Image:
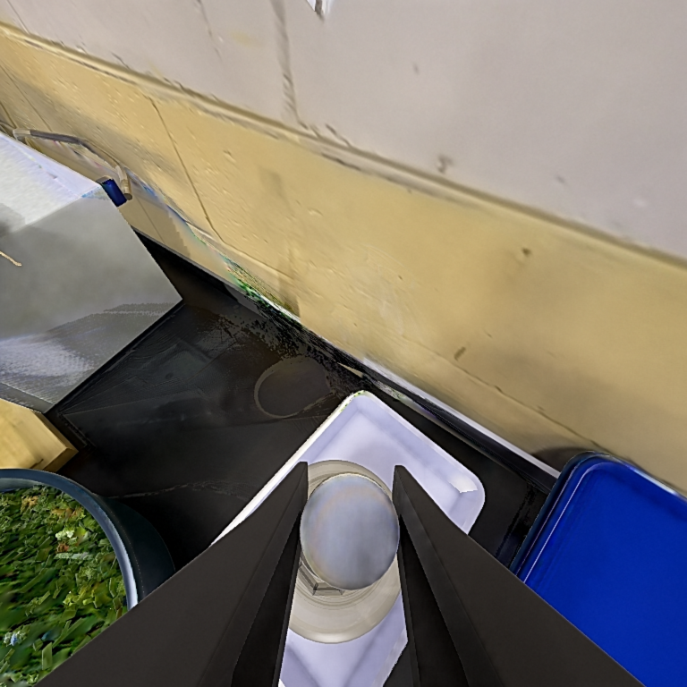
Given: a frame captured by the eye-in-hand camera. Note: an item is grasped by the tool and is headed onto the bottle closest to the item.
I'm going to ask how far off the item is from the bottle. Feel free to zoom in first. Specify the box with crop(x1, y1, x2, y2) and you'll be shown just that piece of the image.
crop(240, 410, 490, 660)
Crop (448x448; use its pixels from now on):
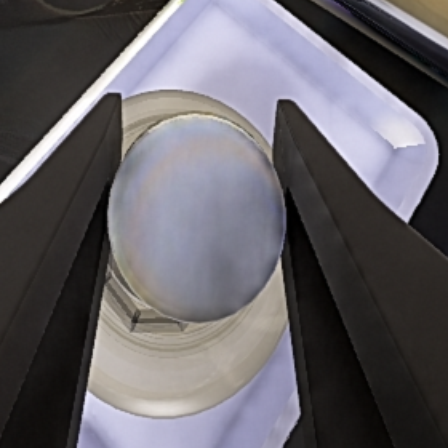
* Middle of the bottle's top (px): (157, 255)
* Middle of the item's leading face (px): (195, 202)
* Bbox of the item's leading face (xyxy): [112, 111, 279, 307]
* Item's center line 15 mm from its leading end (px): (196, 210)
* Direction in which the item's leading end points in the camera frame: [0.01, 0.45, 0.89]
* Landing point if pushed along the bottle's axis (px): (194, 202)

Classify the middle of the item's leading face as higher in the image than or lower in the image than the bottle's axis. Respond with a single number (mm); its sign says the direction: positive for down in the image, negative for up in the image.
-9.1

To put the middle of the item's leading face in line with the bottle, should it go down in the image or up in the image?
Down

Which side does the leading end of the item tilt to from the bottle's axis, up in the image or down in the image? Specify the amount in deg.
Up, 4 deg
